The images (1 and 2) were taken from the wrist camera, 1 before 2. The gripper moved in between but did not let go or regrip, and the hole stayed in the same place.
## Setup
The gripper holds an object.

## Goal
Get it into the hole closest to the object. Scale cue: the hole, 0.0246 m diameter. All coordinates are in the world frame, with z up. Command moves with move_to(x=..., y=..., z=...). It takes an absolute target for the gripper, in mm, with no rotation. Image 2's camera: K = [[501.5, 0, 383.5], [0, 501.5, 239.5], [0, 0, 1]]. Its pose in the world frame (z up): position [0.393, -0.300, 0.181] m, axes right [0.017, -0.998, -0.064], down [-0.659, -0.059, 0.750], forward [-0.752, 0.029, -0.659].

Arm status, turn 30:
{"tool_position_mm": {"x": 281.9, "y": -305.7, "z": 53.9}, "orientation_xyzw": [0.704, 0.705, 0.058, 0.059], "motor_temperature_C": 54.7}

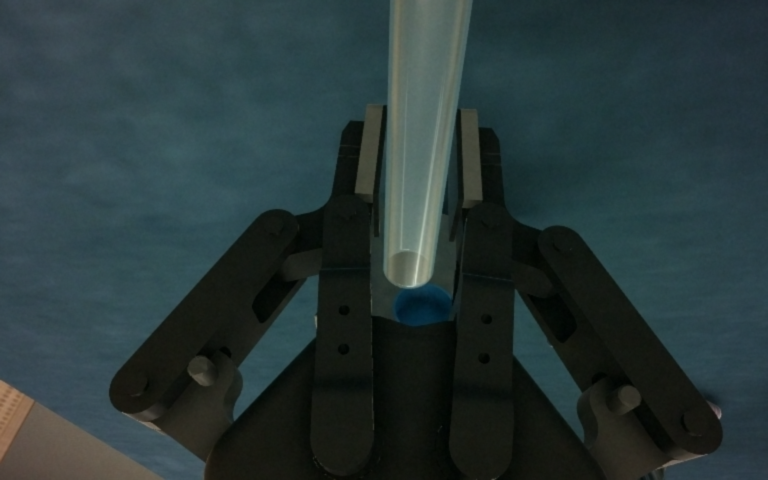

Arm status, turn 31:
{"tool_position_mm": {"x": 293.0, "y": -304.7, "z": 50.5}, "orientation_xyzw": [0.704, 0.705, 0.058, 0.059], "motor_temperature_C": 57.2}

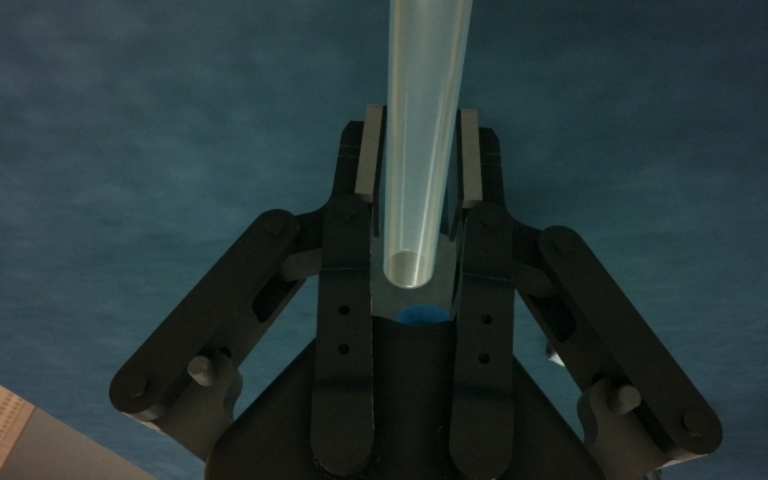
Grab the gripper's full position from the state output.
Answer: {"x": 293.0, "y": -304.7, "z": 50.5}
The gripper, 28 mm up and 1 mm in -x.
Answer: move_to(x=292.0, y=-304.7, z=78.5)
